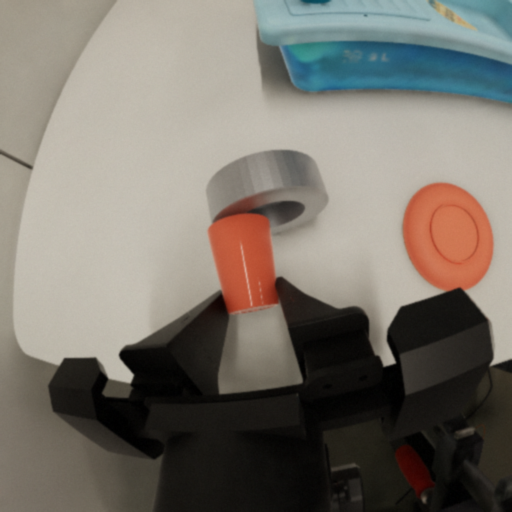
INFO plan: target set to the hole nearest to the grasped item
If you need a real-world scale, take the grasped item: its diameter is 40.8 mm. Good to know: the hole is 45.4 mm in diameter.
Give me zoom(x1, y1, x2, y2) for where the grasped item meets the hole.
zoom(110, 130, 370, 390)
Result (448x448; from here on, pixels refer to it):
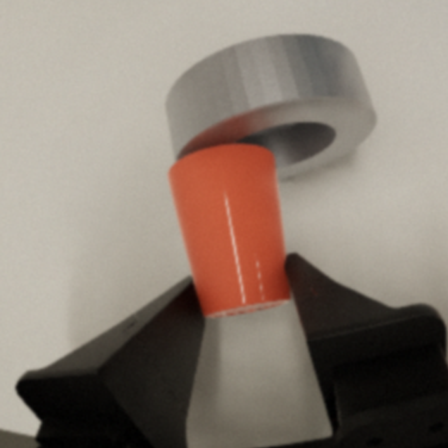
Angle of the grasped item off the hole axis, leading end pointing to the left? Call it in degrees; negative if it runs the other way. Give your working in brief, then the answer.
Leading end at (221, 168)
50 mm back along its center line: (245, 300)
If it were straight, that would be at (250, 300)
The difference has a component of 3.9 px to the left
At about 2.85 px/mm, that's 3.9 / 2.85 = 1.4 mm
Its tail end leans asin(1.4 / 50) = 2° that way, so its leading end points to the right
Answer: -2
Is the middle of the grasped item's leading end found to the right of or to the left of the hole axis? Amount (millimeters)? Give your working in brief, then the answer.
Leading end at (221, 168), hole at (278, 149)
Gap along the axis ≈ 2.7 mm
Pushed straight in, it lands at (219, 162)
Its miss has a component of 60.1 px to the left
Scale that way ≈ 2.65 px/mm
Offset = 60.1 / 2.65 = 22.7 mm
Answer: 22.7 mm left
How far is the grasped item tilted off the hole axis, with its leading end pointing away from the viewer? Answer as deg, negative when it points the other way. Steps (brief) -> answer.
If it were straight, the grasped item would be seen about 71° from end-on
It's seen about 67° from end-on
Its tail end leans 71 - 67 = 4° toward the viewer, so its leading end points away from the viewer
Answer: 4
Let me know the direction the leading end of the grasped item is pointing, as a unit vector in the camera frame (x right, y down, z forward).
[-0.19, -0.94, 0.28]
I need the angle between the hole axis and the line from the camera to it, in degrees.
70
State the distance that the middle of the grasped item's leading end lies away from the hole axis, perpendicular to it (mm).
22.7
